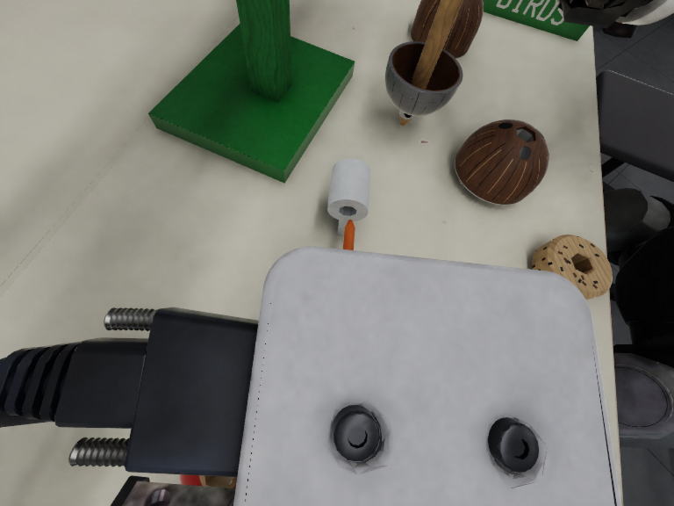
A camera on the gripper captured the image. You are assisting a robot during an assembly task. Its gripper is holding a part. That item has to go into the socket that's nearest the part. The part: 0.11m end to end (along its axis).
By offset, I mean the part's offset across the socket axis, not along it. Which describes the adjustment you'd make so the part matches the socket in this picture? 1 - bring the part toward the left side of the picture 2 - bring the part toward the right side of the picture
1

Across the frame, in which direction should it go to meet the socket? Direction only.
left

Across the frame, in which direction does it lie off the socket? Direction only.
right
